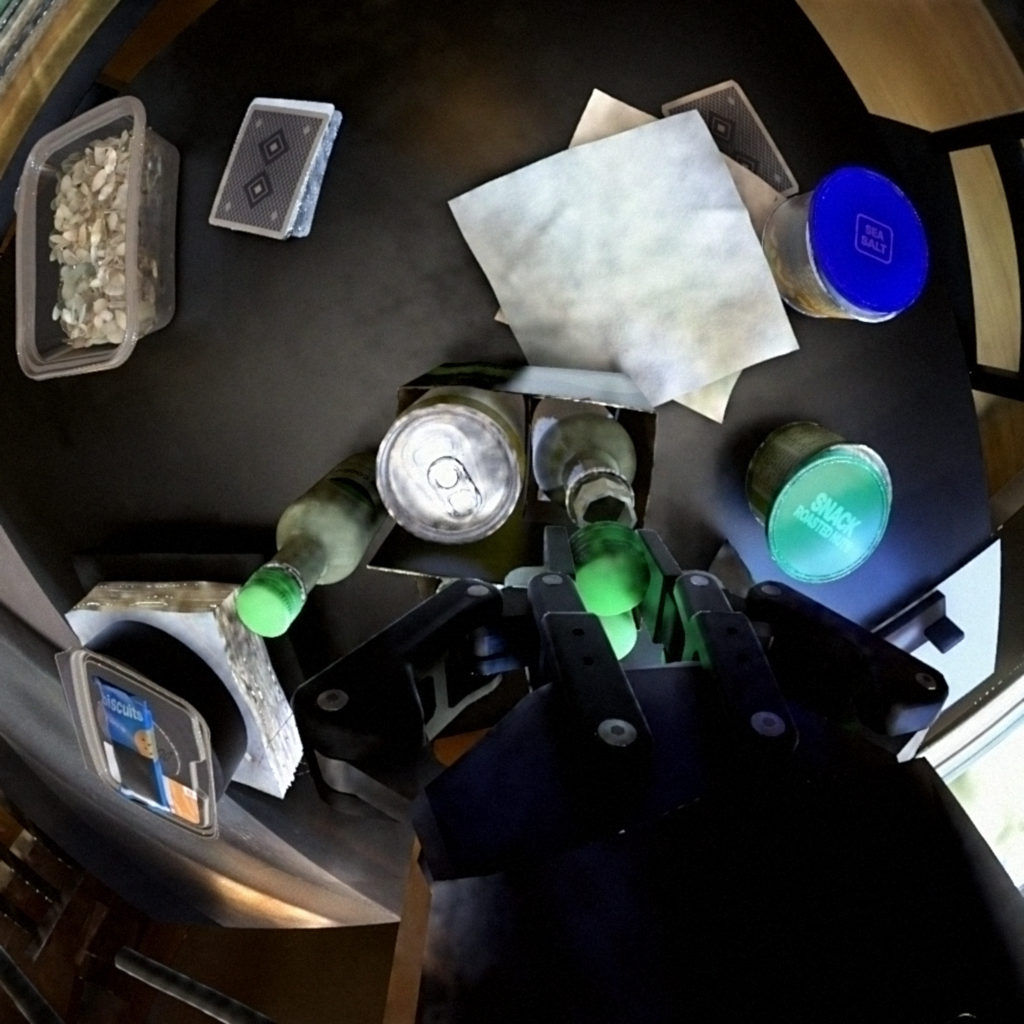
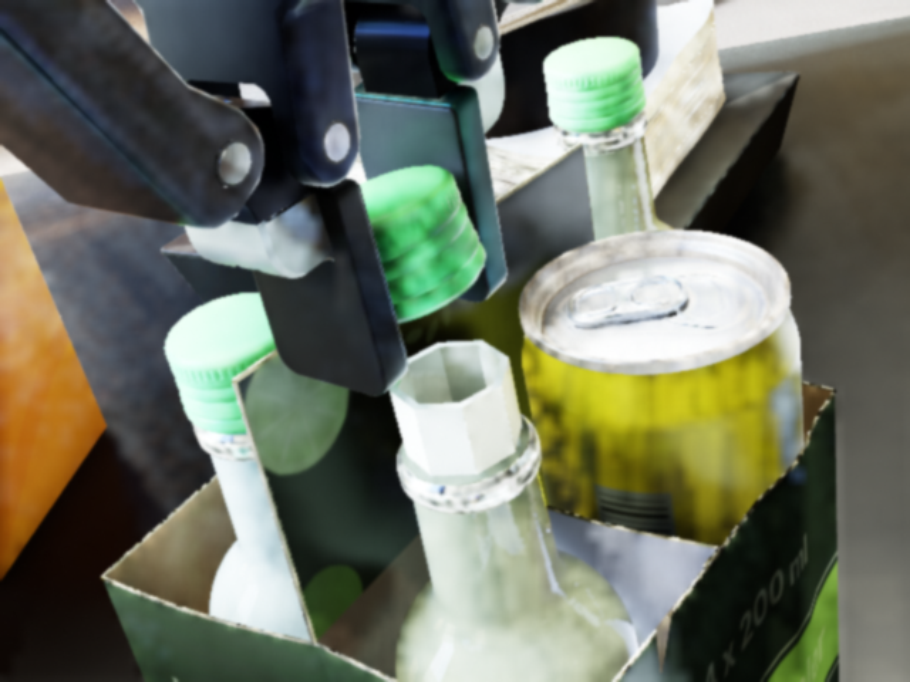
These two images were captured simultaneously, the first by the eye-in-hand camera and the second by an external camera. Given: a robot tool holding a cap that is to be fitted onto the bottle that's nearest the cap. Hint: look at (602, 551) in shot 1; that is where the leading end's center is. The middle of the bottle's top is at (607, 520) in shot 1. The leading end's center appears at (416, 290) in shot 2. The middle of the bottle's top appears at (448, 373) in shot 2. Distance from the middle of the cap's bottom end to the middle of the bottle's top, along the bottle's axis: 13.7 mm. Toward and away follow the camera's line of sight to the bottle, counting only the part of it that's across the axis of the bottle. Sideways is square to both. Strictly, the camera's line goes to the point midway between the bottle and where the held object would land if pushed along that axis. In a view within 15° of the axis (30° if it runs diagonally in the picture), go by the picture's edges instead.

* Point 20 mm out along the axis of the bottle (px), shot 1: (616, 545)
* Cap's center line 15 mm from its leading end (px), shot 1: (608, 582)
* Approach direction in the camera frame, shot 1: [0.02, -0.37, 0.93]
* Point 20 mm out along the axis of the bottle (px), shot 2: (424, 270)
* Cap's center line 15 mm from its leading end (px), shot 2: (381, 210)
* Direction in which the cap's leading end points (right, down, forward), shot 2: [0.35, 0.84, 0.41]
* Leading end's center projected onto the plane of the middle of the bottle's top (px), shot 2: (432, 358)
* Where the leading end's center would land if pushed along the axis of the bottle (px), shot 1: (597, 534)
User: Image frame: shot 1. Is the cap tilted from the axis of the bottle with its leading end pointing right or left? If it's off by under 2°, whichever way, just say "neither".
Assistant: Right
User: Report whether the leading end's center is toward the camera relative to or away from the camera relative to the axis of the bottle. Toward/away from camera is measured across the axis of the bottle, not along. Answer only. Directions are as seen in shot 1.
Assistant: Away
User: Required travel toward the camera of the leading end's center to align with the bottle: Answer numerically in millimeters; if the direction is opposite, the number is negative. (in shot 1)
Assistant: 3.8
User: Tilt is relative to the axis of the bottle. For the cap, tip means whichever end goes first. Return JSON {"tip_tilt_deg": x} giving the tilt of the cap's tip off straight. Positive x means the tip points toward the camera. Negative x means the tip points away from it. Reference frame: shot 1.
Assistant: {"tip_tilt_deg": 11}
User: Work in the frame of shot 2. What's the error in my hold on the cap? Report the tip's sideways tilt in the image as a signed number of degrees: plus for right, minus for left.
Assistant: 9°
